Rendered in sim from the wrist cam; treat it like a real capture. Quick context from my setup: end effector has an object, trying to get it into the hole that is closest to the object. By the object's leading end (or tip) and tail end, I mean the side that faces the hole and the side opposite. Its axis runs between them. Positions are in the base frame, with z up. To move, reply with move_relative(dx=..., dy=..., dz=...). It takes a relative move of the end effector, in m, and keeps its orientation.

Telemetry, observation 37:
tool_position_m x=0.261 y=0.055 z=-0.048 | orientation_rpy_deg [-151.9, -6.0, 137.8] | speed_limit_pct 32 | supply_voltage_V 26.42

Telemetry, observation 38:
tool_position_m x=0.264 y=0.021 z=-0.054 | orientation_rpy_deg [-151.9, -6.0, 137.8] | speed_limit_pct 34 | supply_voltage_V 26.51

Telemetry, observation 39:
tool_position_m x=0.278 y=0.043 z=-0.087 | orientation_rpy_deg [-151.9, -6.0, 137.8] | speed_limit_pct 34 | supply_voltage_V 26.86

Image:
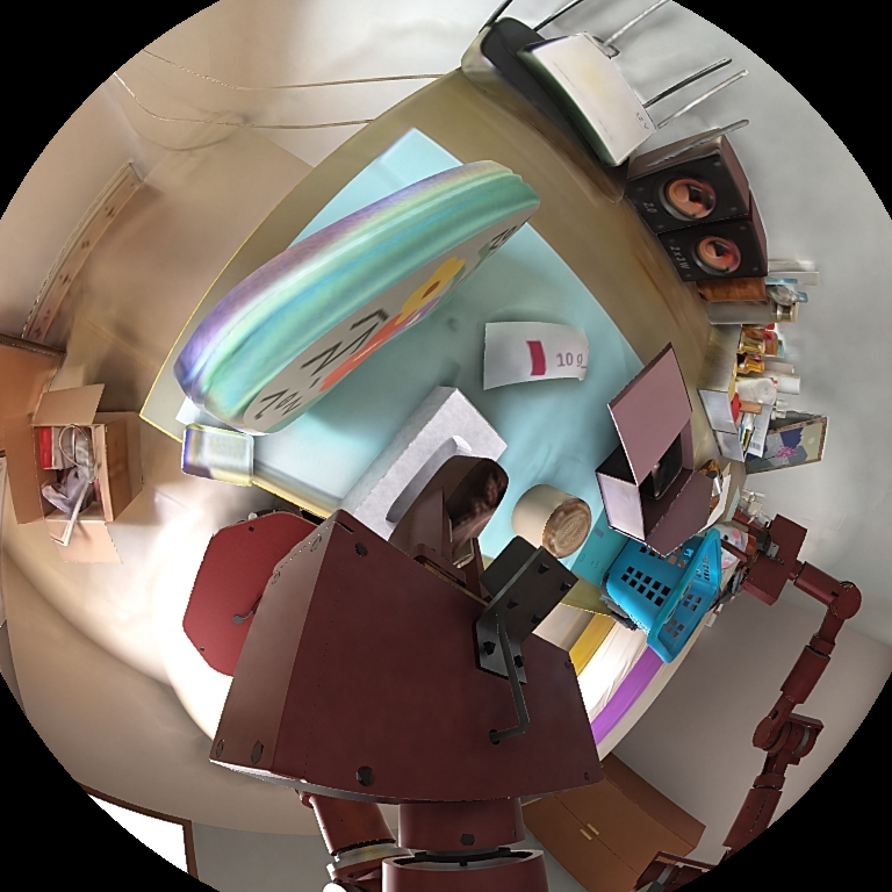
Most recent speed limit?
34%
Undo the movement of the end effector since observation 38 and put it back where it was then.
move_relative(dx=-0.014, dy=-0.022, dz=0.033)
